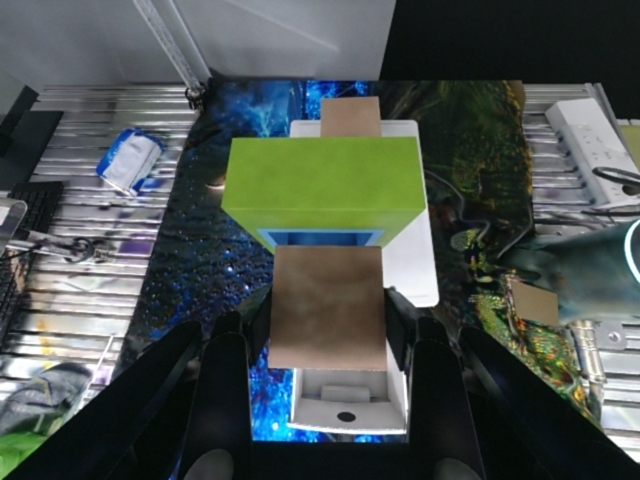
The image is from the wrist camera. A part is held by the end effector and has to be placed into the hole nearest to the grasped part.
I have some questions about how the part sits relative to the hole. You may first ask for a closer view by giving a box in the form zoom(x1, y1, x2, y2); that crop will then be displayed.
zoom(230, 180, 470, 420)
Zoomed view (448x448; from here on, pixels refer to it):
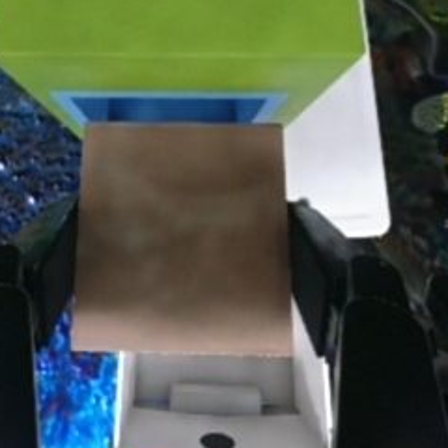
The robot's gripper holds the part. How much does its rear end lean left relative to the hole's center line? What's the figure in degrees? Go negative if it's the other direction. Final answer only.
0
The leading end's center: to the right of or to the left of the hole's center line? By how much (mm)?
Right, 4.3 mm
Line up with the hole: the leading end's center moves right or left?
Left
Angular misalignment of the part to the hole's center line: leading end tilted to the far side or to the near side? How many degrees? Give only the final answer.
Near side, 5°
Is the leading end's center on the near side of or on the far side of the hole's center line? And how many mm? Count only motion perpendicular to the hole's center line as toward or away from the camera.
Can't tell exactly from this view: probably between 11.0 mm to the near side and 1.0 mm to the far side. A closer look or another angle would help.
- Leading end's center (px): x=181, y=137
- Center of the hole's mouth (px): x=170, y=124
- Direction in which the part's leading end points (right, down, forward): [0.01, -0.98, 0.21]
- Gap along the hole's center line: 5.4 mm
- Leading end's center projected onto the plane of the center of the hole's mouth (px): x=181, y=122
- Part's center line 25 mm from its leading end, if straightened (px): x=181, y=209
